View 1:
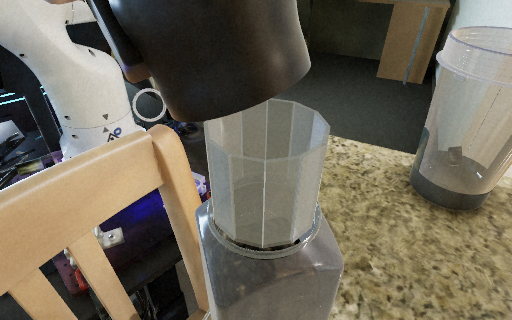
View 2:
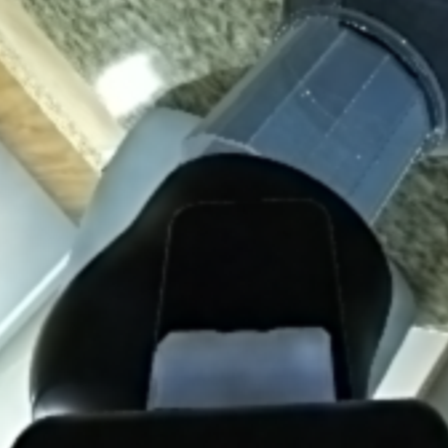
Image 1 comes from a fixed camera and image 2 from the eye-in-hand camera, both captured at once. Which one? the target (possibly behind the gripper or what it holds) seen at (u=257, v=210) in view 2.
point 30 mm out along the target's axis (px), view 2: (159, 335)
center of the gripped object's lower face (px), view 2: (264, 261)
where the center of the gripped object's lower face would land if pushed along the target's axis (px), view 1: (239, 115)
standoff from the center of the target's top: 11 mm
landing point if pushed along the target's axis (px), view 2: (296, 217)
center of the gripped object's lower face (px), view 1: (238, 85)

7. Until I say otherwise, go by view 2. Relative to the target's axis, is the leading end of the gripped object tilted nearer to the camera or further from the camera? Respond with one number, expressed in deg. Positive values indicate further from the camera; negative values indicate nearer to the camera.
+19

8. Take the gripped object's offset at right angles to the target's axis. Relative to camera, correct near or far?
Far
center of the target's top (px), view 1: (266, 124)

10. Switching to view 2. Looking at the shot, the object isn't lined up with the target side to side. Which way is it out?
Right
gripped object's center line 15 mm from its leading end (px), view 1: (220, 38)
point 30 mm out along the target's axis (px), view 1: (269, 24)

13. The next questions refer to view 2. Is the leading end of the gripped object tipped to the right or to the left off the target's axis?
left

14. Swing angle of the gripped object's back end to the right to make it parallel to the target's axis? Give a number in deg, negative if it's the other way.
-6

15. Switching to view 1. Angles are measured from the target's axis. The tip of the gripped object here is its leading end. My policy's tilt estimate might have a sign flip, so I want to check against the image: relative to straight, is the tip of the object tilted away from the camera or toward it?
The tip is tilted toward the camera.

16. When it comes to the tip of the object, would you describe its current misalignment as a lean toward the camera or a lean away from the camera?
Toward
